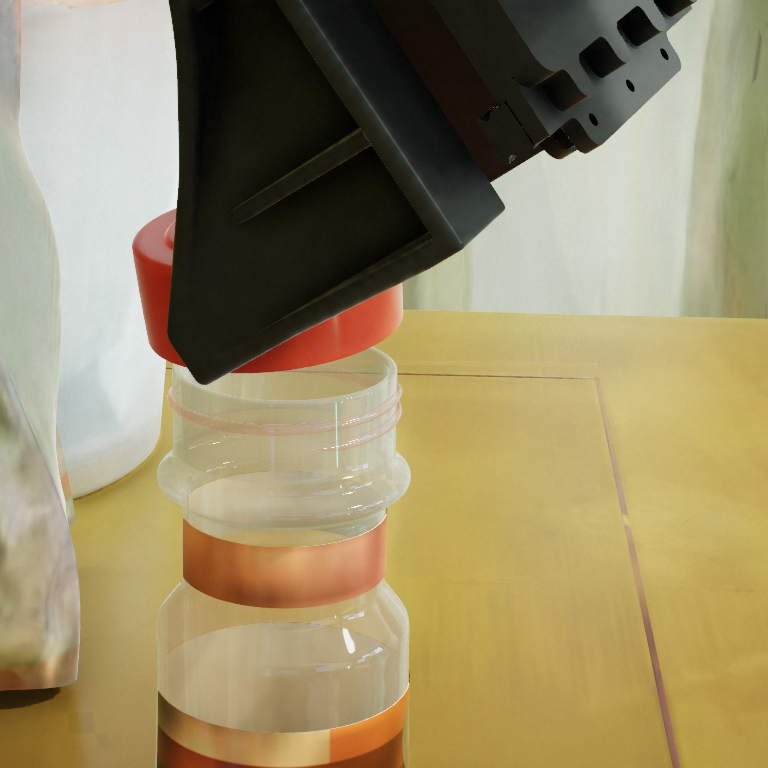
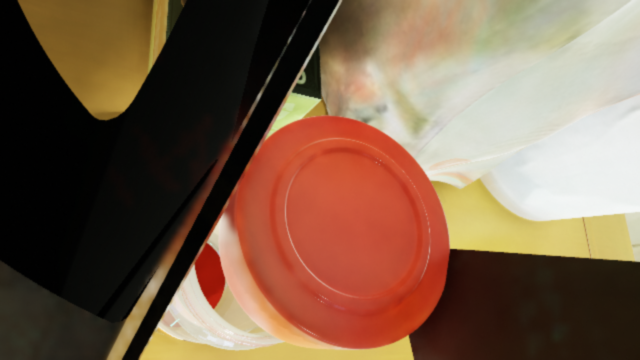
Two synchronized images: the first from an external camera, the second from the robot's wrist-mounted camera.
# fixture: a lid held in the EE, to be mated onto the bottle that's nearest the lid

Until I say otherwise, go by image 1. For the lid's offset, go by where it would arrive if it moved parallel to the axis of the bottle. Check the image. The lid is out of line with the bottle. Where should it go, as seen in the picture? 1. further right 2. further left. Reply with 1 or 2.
1

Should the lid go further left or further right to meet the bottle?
right

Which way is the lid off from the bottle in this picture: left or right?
left

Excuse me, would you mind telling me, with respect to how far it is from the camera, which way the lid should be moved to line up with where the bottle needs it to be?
Nearer the camera

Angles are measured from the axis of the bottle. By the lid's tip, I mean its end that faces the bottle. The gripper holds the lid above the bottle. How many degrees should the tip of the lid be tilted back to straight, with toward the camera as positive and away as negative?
+3°

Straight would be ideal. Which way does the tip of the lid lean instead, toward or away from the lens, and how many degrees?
Away from the lens, 3°

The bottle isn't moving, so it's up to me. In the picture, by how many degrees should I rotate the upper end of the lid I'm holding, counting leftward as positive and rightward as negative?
-6°

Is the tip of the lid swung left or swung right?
It's swung right.
